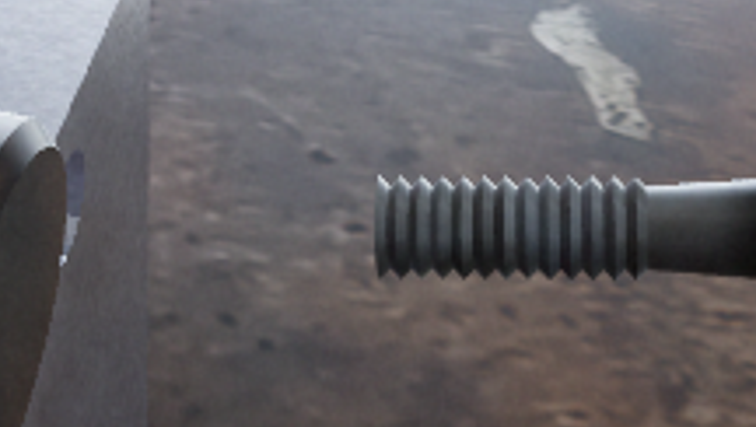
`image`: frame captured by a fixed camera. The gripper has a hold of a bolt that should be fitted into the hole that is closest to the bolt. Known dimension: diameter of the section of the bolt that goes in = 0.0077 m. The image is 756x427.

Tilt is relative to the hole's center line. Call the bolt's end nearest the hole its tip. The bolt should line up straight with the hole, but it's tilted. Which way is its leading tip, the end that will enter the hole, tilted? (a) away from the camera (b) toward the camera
a
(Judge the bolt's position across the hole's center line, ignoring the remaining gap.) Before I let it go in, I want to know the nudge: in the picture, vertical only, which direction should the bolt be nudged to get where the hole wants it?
Down
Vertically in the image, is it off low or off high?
High
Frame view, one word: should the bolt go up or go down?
down
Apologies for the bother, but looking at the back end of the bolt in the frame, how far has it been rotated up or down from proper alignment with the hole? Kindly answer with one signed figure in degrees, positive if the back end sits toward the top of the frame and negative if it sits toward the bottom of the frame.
+10°
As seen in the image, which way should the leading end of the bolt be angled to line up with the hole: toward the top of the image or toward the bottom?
top
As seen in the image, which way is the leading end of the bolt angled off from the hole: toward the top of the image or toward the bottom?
bottom
